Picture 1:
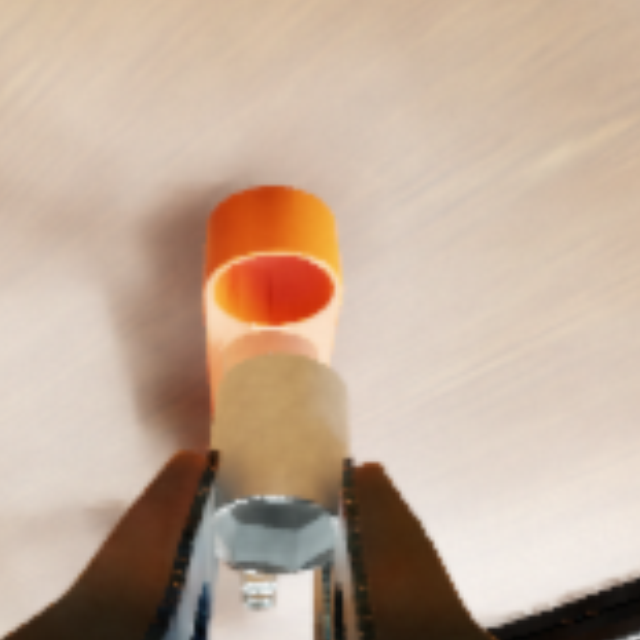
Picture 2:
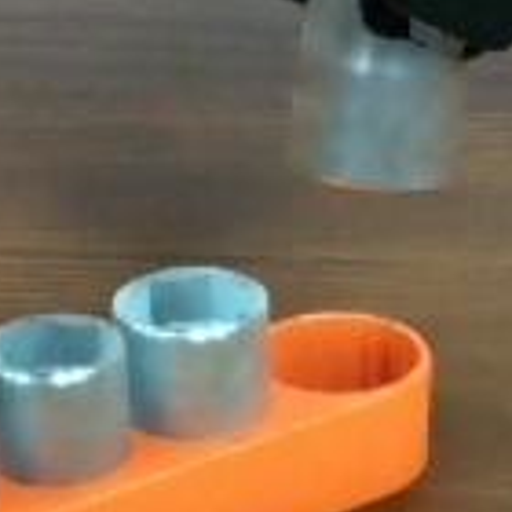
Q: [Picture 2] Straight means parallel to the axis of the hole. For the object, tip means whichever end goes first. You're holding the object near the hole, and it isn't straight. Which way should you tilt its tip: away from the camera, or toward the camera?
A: away
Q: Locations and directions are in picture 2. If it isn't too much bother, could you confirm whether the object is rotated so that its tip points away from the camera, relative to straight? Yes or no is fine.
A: No
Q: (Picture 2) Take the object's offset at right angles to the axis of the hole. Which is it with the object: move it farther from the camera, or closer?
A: Move it closer to the camera, 2 mm.
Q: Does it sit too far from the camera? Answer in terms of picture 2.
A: Yes.
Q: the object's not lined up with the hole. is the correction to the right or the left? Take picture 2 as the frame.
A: to the left
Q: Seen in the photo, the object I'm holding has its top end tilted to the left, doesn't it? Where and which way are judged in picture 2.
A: No
